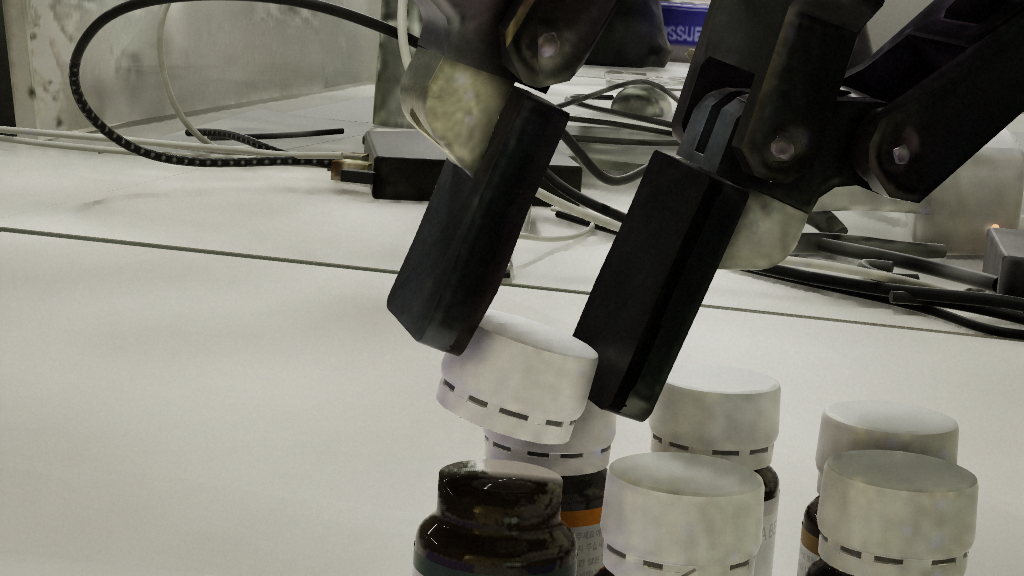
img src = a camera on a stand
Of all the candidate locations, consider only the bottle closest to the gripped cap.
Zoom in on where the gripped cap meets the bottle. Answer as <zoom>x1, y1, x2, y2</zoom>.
<zoom>380, 300, 640, 560</zoom>
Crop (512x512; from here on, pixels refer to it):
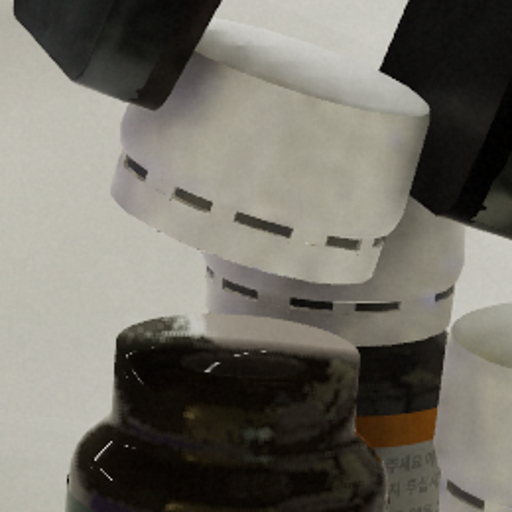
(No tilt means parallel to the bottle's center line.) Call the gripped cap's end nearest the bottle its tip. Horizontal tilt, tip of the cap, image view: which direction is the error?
Left
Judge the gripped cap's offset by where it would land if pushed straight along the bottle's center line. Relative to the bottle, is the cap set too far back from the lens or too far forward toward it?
Too far back from the lens, 2.3 mm.
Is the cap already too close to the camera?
No
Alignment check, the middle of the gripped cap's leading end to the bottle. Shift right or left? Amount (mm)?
Right, 0.4 mm
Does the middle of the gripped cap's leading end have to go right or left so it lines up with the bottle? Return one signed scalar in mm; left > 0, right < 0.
-0.4
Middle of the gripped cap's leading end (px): (240, 232)
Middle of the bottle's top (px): (238, 347)
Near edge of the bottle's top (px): (235, 384)
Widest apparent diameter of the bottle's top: 246 px
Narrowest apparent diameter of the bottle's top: 69 px
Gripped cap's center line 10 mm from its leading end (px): (282, 107)
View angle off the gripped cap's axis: 77°
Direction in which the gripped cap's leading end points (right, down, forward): [-0.31, 0.94, 0.15]
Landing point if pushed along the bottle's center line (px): (233, 338)
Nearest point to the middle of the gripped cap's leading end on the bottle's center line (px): (245, 240)
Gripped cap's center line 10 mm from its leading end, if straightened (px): (249, 101)
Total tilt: 14°
